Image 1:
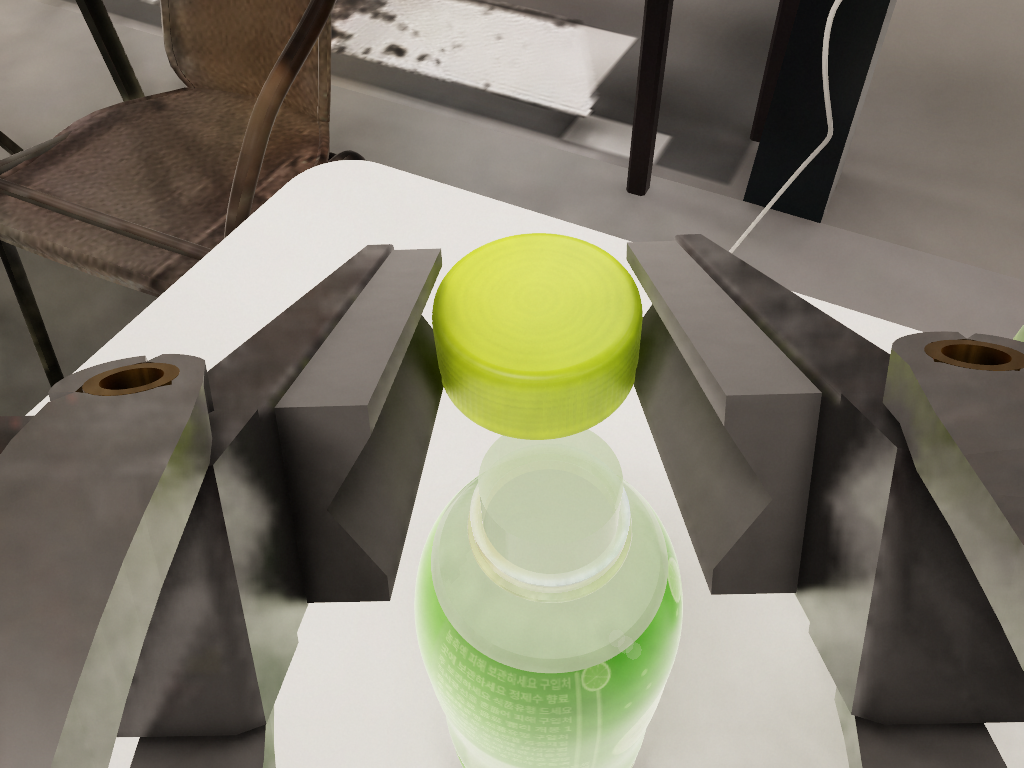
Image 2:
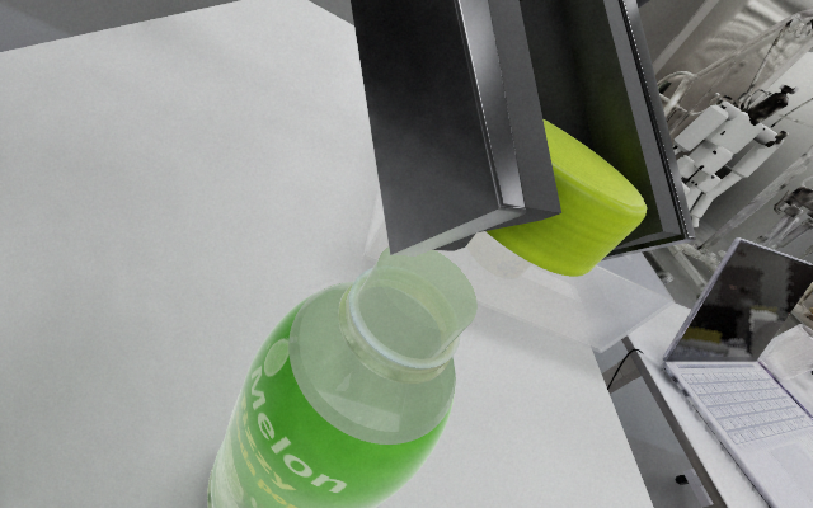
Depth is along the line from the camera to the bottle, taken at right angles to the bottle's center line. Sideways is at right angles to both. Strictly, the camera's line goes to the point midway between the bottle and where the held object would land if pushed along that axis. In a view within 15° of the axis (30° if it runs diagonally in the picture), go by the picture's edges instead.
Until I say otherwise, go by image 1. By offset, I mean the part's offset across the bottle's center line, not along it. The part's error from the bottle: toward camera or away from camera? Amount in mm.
Away from camera, 5.3 mm.
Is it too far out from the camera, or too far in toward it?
Too far out from the camera, 5.3 mm.
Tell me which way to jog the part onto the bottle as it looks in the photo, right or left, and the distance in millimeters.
Right, 2.2 millimeters
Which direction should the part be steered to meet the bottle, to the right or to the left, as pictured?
It should be steered to the right.
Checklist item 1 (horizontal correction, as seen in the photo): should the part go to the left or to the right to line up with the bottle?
Right
